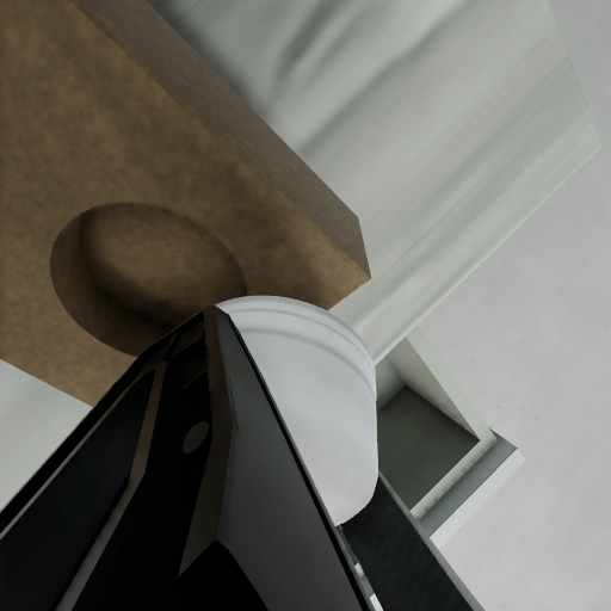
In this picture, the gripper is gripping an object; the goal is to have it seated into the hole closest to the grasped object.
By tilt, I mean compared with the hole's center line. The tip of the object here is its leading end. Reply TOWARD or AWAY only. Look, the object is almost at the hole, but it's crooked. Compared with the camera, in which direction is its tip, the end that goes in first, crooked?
TOWARD
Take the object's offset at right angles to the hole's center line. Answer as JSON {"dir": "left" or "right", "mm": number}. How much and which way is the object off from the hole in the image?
{"dir": "right", "mm": 24.5}
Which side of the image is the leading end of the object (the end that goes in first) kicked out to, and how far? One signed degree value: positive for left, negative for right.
-4.6°
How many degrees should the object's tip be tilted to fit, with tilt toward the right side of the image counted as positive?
-4.6°
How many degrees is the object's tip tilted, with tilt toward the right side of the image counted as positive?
4.6°
